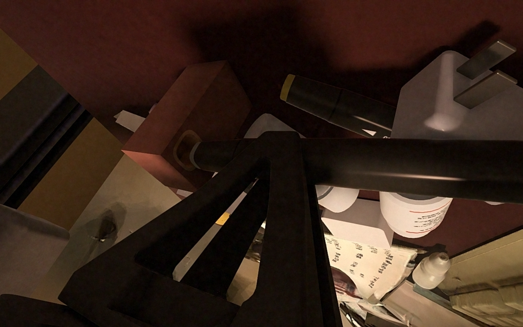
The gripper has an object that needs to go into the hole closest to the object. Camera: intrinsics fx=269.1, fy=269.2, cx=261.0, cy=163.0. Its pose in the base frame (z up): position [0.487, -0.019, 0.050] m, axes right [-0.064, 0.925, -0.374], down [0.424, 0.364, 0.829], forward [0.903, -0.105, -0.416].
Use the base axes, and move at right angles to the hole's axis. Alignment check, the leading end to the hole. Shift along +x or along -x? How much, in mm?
-x, 2.7 mm
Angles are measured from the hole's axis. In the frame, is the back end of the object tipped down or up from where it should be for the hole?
up
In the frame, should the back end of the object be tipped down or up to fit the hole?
down
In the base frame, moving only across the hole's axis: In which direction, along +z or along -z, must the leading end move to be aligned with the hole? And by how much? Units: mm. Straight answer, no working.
-z, 0.3 mm
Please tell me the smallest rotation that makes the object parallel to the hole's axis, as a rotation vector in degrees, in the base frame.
[3, 2, 1]
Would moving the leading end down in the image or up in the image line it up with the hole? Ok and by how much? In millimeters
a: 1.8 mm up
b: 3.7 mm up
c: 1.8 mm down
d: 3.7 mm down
a
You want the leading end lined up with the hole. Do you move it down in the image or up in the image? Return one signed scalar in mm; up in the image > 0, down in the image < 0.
+1.8
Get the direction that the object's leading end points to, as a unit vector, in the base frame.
[0.48, -0.87, 0.07]
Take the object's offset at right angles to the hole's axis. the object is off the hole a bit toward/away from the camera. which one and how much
away, 2.6 mm
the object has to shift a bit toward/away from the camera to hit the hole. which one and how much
toward, 2.6 mm
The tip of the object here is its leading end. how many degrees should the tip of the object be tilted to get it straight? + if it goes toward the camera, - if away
-3°
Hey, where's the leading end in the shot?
(198, 155)
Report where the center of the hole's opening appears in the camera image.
(190, 150)
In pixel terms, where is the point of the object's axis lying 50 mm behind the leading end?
(298, 161)
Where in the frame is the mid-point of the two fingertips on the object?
(288, 145)
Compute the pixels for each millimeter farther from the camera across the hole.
1.7
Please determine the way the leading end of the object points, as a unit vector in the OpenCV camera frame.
[-0.87, -0.06, 0.50]
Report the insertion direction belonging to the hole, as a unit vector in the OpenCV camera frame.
[-0.83, -0.10, 0.54]
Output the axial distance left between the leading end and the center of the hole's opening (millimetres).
3.0 mm
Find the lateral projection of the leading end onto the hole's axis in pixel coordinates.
(194, 151)
